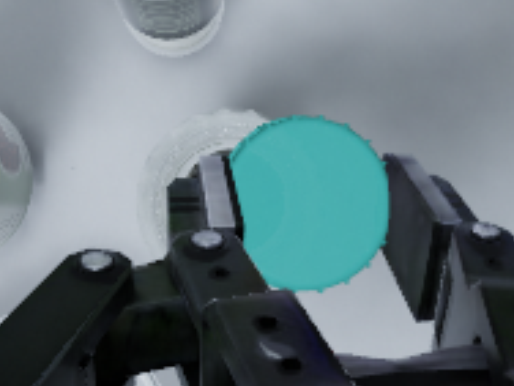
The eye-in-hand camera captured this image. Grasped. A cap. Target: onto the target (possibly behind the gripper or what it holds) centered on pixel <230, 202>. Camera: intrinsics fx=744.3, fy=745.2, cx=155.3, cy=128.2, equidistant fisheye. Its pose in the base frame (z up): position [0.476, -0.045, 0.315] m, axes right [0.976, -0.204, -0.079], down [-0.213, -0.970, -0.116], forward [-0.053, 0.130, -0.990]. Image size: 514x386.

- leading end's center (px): [300, 203]
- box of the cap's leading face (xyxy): [215, 116, 383, 290]
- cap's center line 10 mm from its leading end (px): [308, 204]
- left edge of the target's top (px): [134, 203]
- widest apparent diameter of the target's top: 192 px
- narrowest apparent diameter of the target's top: 187 px
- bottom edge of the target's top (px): [230, 299]
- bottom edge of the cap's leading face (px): [300, 291]
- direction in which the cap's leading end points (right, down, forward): [0.02, 0.09, 1.00]

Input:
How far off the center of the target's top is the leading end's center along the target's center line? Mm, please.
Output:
Can't tell exactly from nearly end-on: probably 2 to 22 mm. A look from the side would settle it.
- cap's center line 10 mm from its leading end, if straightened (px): [305, 203]
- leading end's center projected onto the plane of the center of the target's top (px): [296, 204]

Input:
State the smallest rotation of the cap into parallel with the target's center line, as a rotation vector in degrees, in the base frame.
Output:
[-2, -3, 0]

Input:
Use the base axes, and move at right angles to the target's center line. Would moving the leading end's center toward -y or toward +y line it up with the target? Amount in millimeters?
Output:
3.9 mm +y

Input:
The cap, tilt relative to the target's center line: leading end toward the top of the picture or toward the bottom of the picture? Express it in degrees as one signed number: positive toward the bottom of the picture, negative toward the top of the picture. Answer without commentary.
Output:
-2

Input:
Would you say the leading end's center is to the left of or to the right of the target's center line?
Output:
right

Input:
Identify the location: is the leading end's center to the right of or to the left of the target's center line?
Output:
right

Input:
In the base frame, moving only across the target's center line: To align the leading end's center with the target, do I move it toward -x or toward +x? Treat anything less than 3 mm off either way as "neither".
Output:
-x

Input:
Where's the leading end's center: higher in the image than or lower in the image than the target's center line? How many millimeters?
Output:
0.6 mm lower
